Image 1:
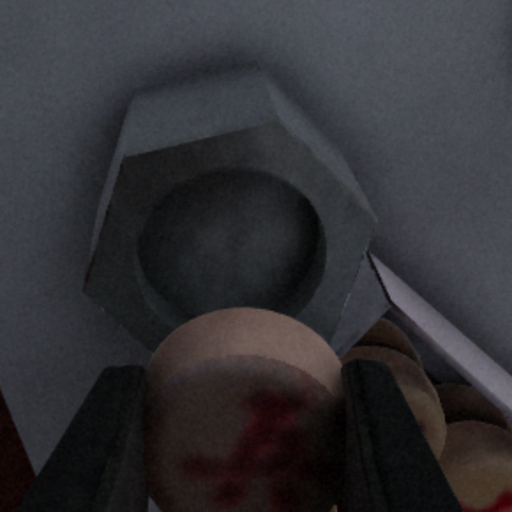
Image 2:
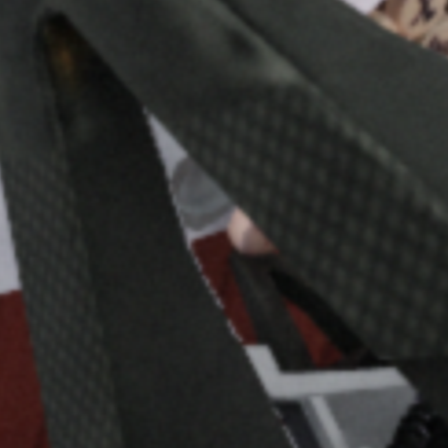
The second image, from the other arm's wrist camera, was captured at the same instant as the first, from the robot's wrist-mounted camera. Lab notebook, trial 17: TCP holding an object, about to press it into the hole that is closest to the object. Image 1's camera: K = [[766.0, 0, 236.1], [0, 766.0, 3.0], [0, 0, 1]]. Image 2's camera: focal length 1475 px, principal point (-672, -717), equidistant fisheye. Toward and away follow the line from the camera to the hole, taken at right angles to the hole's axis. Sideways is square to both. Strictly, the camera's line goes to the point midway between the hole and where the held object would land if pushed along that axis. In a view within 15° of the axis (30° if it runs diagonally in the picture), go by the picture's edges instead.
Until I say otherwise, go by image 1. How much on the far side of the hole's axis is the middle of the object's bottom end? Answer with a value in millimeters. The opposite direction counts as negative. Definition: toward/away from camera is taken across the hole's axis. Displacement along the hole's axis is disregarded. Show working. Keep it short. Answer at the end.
Image 1: leading end at (245, 394), hole at (231, 257)
Image 2: leading end at (260, 211), hole at (214, 179)
Let g be the gap along the axis, d the offset away from image 1's camera, and s the offset to the right in image 1
s ≈ -0.7 mm
In image 1 it looks 16.4 mm out along the axis: 0.51 g + 0.86 d + 0.01 s = 16.4
In image 2 it looks 20.1 mm out along the axis: 0.76 g + 0.51 d - 0.41 s = 20.1
Solving: g = 22.0 mm, d = 6.0 mm
=> 6.0
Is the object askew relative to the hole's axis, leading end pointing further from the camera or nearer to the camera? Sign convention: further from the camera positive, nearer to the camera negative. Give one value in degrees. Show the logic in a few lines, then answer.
Leading end at (245, 394)
10 mm back along its center line: (243, 456)
If it were straight, that would be at (253, 456)
The difference has a component of 1.3 px nearer to the camera
At about 7.52 px/mm, that's 1.3 / 7.52 = 0.2 mm
Its back end leans asin(0.2 / 10) = 1° that way, so its leading end points further from the camera
=> 1
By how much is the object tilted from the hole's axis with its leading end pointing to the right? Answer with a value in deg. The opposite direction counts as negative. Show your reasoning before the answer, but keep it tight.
Leading end at (245, 394)
10 mm back along its center line: (243, 456)
If it were straight, that would be at (253, 456)
The difference has a component of 9.7 px to the left
At about 8.88 px/mm, that's 9.7 / 8.88 = 1.1 mm
Its back end leans asin(1.1 / 10) = 6° that way, so its leading end points to the right
=> 6
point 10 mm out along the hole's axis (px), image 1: (236, 295)
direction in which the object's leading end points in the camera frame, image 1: [0.03, -0.20, 0.98]
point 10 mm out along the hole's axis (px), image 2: (229, 194)
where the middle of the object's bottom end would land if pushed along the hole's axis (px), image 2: (227, 179)
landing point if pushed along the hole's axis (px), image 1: (231, 293)
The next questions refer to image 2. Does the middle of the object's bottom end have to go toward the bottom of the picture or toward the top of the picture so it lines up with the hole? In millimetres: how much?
down, 3.2 mm
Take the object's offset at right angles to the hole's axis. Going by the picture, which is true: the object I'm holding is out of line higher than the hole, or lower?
higher
